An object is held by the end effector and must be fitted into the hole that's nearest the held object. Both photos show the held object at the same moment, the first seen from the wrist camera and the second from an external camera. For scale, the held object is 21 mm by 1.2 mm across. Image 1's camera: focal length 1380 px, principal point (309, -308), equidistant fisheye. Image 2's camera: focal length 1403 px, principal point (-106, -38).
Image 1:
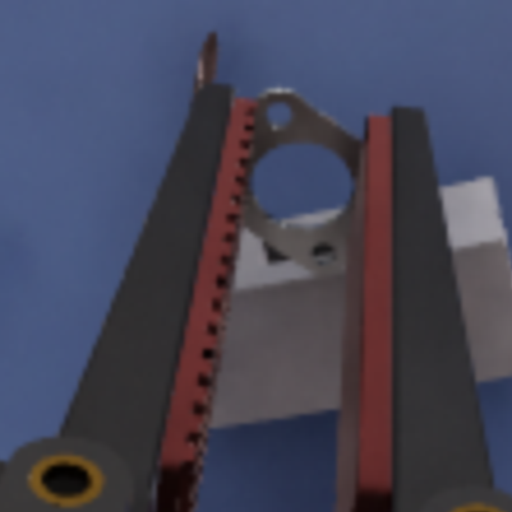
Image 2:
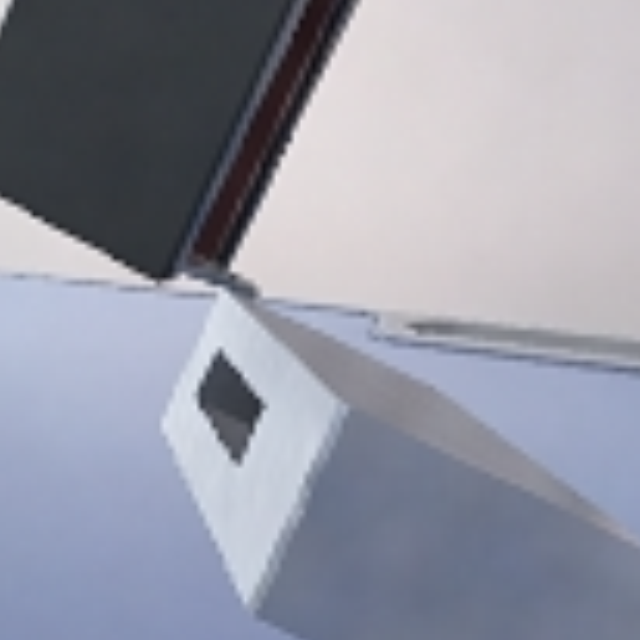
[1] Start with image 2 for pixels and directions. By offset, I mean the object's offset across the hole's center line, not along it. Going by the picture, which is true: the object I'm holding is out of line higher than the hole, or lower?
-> higher
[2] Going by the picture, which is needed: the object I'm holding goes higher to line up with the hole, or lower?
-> lower
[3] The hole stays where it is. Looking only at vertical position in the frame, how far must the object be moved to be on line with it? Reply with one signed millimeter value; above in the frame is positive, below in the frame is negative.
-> -10.5 mm
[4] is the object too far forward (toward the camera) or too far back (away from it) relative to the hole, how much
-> too far forward, 2.9 mm
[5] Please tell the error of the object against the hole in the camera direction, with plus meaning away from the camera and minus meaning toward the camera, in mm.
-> -2.9 mm
